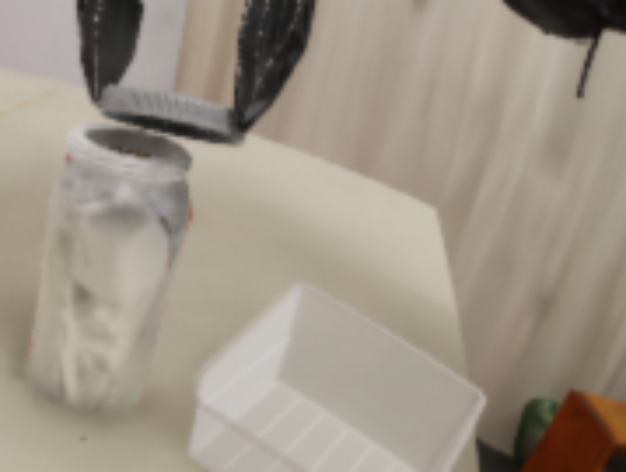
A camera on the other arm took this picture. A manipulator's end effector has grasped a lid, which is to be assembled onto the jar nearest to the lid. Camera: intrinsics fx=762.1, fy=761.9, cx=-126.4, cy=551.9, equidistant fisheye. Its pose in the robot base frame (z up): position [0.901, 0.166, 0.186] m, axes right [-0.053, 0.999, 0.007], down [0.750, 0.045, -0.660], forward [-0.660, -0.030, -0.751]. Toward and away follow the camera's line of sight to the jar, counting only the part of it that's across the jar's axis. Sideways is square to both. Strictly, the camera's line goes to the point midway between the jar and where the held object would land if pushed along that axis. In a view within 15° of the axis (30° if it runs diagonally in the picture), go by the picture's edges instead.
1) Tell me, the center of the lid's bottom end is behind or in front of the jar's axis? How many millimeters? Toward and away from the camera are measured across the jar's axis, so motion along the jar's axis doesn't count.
Can't tell exactly from this view: somewhere between 19.0 mm in front and 1.0 mm behind. A closer look or another angle would help.
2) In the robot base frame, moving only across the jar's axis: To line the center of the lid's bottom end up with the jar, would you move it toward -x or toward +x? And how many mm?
Hard to tell from this view: probably between 17.0 mm -x and 3.0 mm -x. I'd look again from closer, or from another side.
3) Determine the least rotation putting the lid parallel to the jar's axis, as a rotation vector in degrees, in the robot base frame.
[5, 20, 0]
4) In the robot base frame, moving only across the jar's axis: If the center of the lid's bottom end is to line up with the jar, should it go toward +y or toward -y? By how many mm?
-y, 9.9 mm
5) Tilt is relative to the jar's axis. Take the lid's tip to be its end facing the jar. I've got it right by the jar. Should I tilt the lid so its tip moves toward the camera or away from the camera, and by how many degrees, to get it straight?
Tip away from the camera, 20.1°
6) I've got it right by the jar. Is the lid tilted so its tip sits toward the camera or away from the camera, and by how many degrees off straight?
Tip toward the camera, 20.1°
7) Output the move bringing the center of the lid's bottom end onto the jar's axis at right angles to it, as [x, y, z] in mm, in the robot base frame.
[-12.3, -9.9, 0.0]
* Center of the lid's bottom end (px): (172, 128)
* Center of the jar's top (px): (131, 141)
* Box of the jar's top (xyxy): [70, 122, 191, 162]
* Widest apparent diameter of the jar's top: 124 px
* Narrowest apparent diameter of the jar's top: 31 px
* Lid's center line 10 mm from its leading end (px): (176, 101)
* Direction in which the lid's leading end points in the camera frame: [-0.11, 0.87, 0.49]
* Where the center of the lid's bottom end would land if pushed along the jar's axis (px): (166, 156)
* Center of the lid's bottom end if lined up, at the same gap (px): (135, 114)
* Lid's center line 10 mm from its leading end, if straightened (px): (177, 101)
